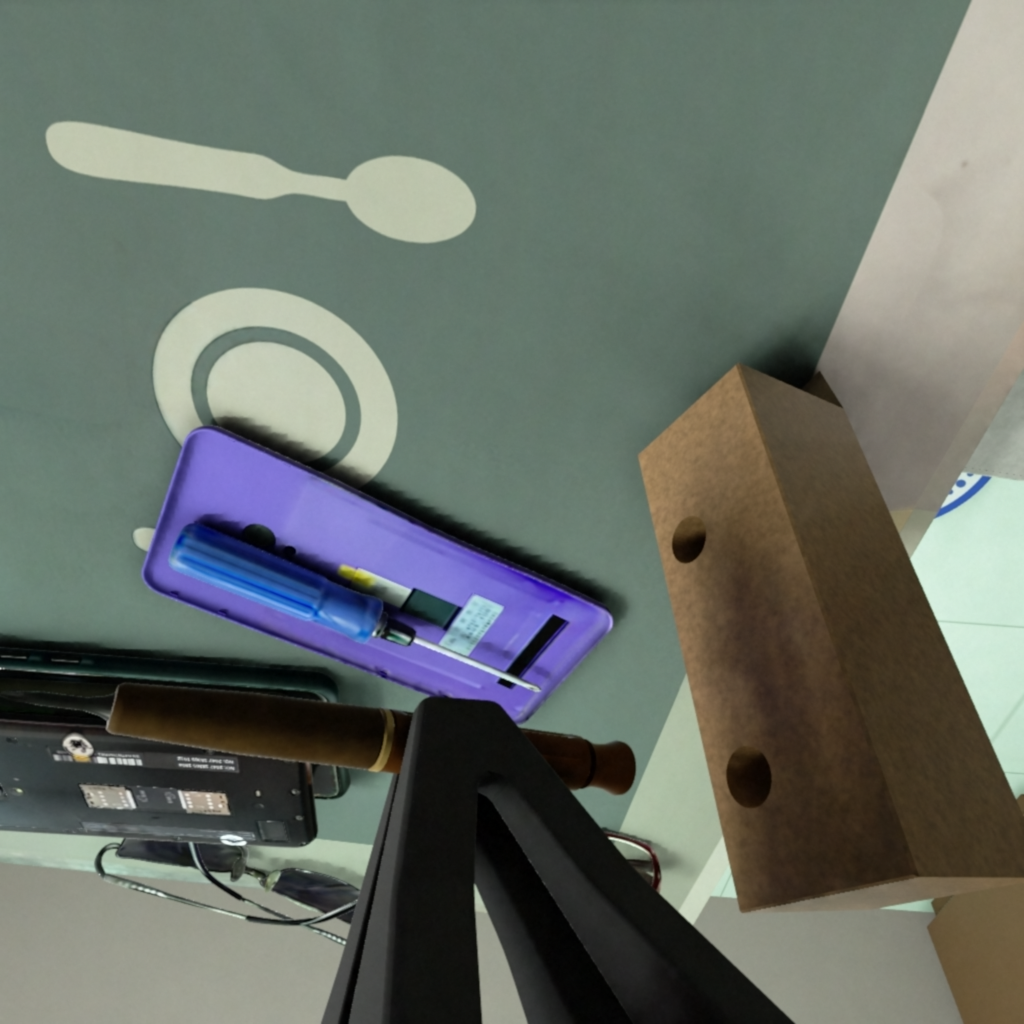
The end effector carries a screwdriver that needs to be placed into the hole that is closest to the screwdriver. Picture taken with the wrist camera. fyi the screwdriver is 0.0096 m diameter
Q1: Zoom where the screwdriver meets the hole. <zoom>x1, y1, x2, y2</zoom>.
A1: <zoom>480, 550, 820, 890</zoom>
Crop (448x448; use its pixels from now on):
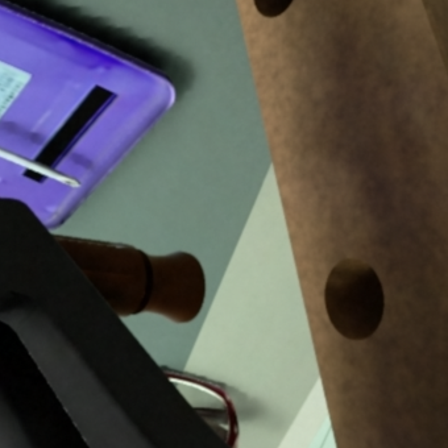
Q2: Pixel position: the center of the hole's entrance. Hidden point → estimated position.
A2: (353, 298)
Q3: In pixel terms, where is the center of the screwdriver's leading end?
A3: (186, 287)
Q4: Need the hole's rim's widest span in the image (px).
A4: 83
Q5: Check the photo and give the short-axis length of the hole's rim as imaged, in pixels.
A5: 59
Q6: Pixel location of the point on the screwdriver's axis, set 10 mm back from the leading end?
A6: (127, 280)
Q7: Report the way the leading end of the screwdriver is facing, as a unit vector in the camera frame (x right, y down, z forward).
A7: [0.86, 0.25, 0.45]
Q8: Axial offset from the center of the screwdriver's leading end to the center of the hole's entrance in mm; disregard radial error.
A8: 22.5 mm
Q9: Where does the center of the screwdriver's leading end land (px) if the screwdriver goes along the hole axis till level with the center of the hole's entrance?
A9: (305, 298)
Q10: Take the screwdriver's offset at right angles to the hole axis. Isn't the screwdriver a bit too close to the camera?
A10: No
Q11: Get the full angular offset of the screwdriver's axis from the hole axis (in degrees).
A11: 1
